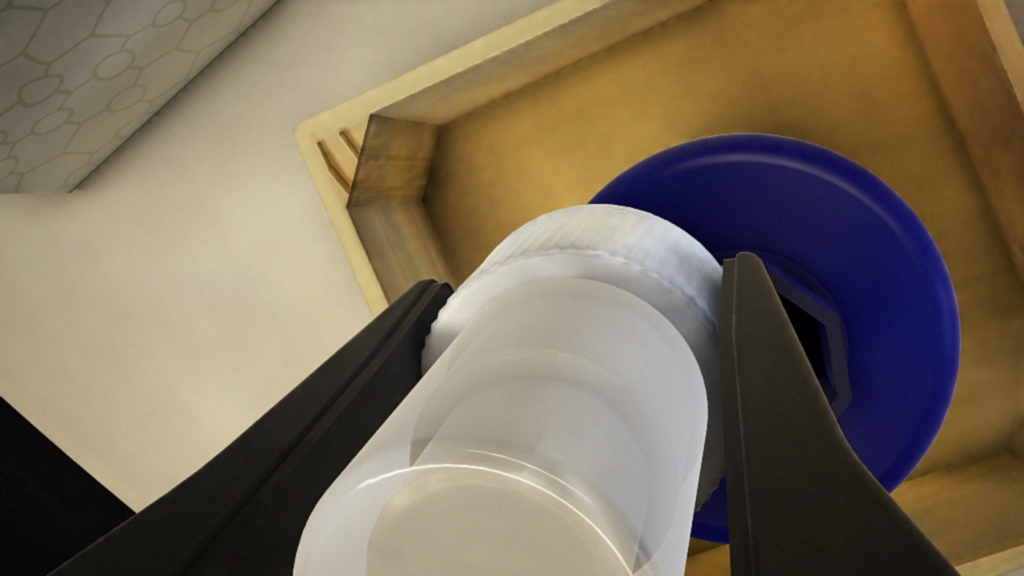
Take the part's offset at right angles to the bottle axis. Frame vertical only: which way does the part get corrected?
Toward the bottom
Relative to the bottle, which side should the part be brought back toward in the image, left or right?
Right
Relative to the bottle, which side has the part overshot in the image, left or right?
Left
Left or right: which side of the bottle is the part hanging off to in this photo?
left
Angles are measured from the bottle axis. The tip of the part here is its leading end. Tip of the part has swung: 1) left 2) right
2
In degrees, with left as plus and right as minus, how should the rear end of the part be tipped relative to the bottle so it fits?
-2.1°
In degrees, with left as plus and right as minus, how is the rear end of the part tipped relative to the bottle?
+2.1°
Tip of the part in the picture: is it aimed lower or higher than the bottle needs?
higher
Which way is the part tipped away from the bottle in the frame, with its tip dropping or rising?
rising
